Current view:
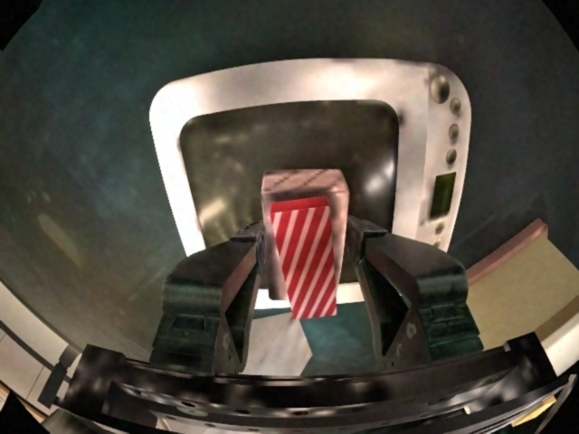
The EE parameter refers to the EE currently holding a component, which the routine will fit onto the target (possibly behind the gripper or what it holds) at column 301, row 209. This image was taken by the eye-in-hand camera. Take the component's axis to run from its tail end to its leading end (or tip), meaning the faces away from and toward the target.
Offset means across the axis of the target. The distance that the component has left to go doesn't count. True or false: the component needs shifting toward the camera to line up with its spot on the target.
True
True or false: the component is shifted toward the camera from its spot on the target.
False
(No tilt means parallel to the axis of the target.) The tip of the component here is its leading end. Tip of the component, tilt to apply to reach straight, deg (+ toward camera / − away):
-5.6°
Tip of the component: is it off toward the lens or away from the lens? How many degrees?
Toward the lens, 5.6°
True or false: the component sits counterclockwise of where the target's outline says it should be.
False.
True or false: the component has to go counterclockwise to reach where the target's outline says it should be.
True.
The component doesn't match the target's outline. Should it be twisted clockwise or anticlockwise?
anticlockwise
